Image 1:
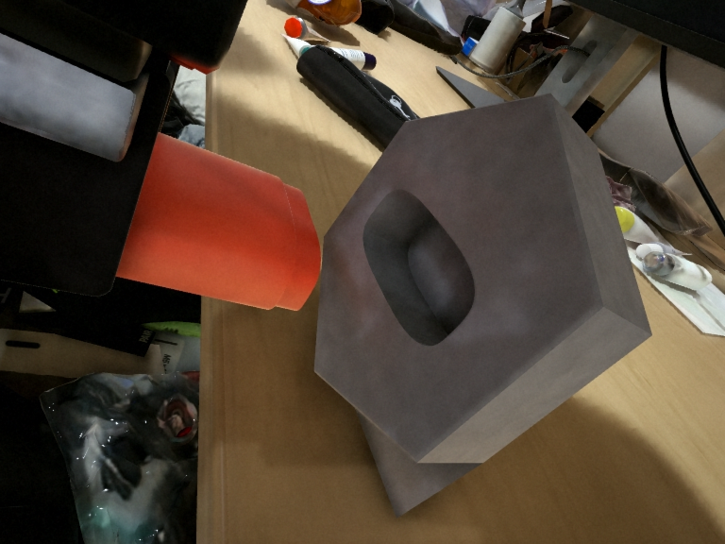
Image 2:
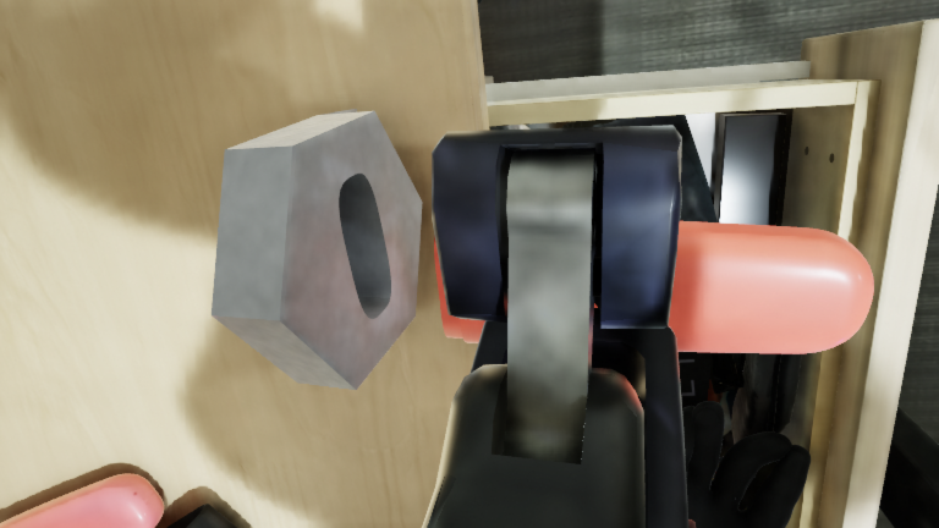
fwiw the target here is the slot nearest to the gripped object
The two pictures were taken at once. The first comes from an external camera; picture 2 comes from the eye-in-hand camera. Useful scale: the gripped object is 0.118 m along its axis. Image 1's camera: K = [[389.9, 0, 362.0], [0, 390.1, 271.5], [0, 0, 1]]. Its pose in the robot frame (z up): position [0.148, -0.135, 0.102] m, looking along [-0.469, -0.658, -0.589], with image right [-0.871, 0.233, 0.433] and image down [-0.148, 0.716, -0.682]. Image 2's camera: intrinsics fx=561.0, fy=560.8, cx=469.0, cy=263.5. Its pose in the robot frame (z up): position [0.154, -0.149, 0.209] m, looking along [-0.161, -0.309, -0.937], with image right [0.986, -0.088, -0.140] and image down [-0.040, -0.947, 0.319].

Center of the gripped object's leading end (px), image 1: (296, 243)
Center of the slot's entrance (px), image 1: (408, 257)
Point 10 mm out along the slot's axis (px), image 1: (375, 242)
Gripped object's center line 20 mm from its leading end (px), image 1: (214, 218)
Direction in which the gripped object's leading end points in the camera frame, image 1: [0.83, 0.24, 0.50]
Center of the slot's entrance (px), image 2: (367, 248)
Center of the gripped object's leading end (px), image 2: (445, 279)
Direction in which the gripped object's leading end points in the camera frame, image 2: [-0.97, -0.03, 0.25]
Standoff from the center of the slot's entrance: 15.5 mm
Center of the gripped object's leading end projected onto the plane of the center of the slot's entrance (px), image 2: (402, 277)
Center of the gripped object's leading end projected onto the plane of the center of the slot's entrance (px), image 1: (344, 262)
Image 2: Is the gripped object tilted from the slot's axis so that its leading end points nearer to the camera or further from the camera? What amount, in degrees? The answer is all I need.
6° nearer
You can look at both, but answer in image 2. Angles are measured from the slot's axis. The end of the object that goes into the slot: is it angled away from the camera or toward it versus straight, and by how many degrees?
Toward the camera, 6°
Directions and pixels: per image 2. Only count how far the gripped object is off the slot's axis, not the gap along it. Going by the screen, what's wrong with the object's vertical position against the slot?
It's low
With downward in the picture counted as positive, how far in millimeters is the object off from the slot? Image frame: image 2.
+8.8 mm
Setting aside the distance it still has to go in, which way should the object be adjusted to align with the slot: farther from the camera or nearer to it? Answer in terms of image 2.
Nearer
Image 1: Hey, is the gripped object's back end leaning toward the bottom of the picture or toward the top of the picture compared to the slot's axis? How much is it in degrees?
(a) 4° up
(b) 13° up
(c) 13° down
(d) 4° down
d
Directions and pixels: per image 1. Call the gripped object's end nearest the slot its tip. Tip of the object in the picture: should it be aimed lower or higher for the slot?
lower
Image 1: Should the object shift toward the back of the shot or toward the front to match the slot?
Toward the front
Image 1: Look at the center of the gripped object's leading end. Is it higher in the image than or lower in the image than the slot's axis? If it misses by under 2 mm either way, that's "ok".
Lower
